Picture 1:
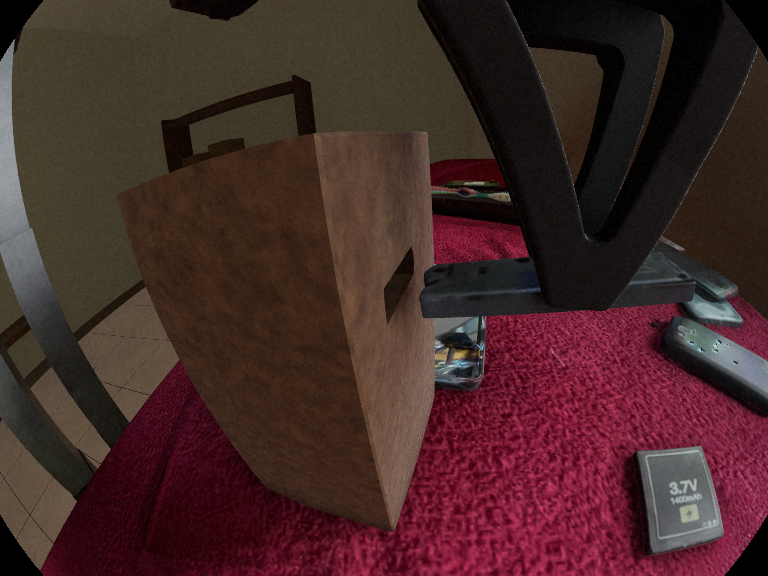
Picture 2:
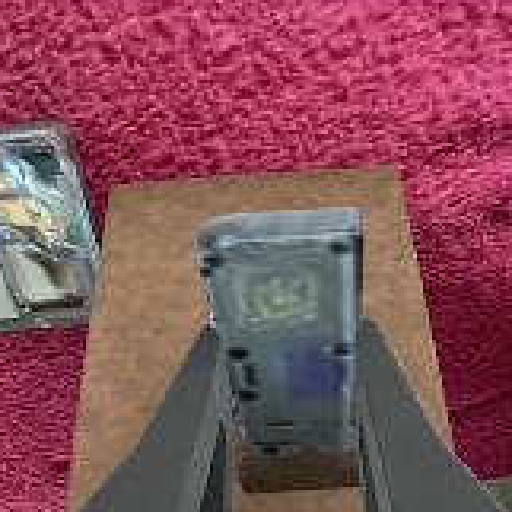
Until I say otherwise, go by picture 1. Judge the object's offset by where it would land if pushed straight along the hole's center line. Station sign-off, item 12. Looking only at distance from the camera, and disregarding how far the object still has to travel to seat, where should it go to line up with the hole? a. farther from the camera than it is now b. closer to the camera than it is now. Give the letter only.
b
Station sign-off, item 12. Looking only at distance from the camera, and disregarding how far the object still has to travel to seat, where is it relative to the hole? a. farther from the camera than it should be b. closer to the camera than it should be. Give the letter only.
a
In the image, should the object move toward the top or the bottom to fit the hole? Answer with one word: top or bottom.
top
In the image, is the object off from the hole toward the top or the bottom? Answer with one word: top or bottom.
bottom
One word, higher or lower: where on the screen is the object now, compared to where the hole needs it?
lower
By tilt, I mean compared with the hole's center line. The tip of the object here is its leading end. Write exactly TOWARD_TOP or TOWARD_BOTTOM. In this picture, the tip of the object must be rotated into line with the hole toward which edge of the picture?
TOWARD_TOP
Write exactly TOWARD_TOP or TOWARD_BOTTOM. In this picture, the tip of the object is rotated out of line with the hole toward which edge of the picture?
TOWARD_BOTTOM
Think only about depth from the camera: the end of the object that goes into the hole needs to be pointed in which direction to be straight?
Toward the camera
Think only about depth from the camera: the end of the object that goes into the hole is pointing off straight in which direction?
Away from the camera
